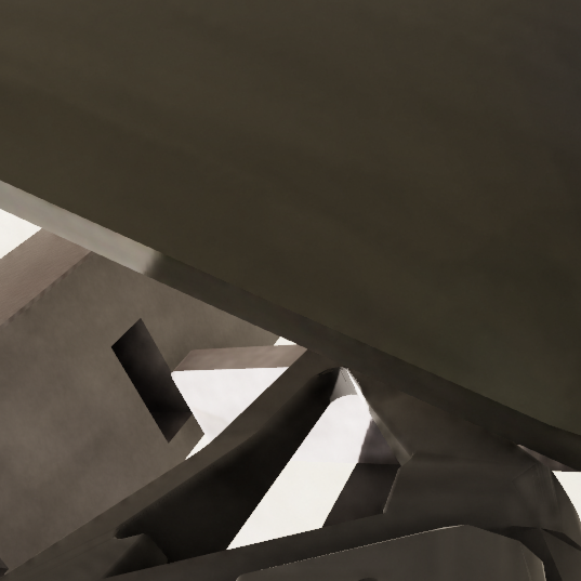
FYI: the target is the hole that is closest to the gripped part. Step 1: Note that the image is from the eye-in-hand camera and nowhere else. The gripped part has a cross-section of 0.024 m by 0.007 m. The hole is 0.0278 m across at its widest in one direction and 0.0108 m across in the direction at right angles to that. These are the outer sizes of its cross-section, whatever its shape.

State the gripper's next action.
Shift the gripped part 0.0054 m up in the image and 0.0026 m away from the camera. Then slide it straight in.

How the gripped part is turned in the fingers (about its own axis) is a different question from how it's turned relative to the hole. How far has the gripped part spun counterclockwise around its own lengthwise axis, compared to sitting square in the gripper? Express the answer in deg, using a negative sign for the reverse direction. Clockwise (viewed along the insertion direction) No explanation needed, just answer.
0
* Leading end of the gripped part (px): (203, 404)
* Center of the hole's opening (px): (154, 381)
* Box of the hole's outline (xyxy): [110, 317, 194, 443]
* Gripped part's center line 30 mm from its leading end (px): (318, 404)
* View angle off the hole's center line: 44 deg
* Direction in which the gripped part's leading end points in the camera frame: [-0.85, 0.10, 0.52]
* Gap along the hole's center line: 0.0172 m
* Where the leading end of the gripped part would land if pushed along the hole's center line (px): (145, 405)
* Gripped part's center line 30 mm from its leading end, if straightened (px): (319, 403)
